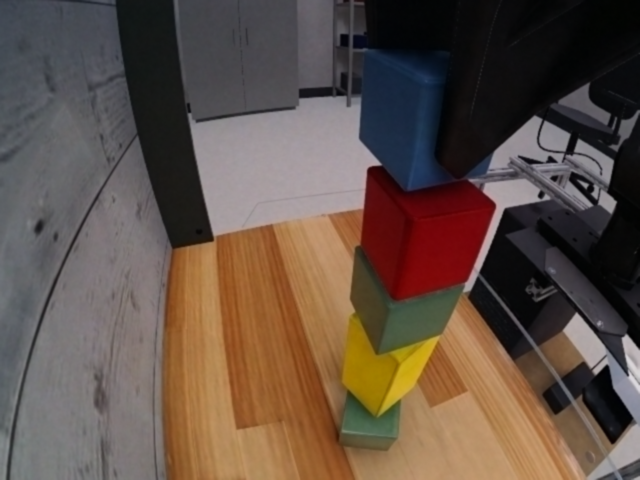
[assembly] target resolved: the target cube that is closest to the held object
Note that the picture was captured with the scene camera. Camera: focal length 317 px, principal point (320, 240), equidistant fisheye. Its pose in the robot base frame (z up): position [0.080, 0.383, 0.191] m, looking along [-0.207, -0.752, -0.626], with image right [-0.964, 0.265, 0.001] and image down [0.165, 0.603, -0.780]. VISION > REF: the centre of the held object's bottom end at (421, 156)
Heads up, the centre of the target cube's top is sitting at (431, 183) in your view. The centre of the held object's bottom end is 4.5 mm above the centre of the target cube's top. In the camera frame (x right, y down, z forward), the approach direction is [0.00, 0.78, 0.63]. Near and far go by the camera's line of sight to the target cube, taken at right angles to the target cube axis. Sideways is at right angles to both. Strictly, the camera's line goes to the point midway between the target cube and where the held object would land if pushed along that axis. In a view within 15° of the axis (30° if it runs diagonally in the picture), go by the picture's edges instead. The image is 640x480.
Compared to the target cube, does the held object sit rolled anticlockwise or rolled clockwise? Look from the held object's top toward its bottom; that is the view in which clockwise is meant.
anticlockwise

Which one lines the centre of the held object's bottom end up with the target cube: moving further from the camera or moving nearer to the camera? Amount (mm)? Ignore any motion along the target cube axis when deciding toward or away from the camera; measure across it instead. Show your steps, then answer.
Bottom at (421, 156), target cube at (431, 183)
Gap along the axis ≈ 4.5 mm
Pushed straight on, it lands at (419, 169)
Its miss has a component of 11.2 px further from the camera
Scale that way ≈ 1.45 px/mm
Offset = 11.2 / 1.45 = 7.7 mm
Answer: 7.7 mm nearer

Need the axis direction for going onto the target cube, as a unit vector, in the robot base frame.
[0.00, 0.00, -1.00]

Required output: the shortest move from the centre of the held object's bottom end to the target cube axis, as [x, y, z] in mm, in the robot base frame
[1.2, 8.7, 0.0]

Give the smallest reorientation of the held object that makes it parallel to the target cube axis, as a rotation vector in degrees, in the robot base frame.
[7, -3, 0]

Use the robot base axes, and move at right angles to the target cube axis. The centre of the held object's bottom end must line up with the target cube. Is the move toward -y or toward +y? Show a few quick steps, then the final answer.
Move to the right ≈ 4.2 mm, along [-0.81, 0.59, 0.00]
Move further from the camera ≈ -7.7 mm, along [-0.59, -0.81, 0.00]
y: 4.2 × 0.59 + -7.7 × -0.81 = 8.7 mm
Answer: +y

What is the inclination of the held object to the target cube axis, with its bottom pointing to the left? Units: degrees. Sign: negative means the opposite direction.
2

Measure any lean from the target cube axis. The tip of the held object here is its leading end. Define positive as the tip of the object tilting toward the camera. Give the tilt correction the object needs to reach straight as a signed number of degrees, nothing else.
8

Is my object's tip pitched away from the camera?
Yes.

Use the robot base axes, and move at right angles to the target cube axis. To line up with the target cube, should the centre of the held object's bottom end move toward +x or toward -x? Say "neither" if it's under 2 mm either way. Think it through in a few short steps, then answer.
Move to the right ≈ 4.2 mm, along [-0.81, 0.59, 0.00]
Move further from the camera ≈ -7.7 mm, along [-0.59, -0.81, 0.00]
x: 4.2 × -0.81 + -7.7 × -0.59 = 1.1 mm
Answer: neither
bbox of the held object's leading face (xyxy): [357, 130, 487, 194]
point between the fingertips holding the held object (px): (413, 141)
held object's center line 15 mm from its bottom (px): (430, 110)
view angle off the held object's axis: 60°
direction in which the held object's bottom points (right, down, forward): [0.01, 0.69, 0.73]
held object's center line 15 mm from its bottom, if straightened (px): (428, 108)
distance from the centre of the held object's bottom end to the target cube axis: 8.8 mm
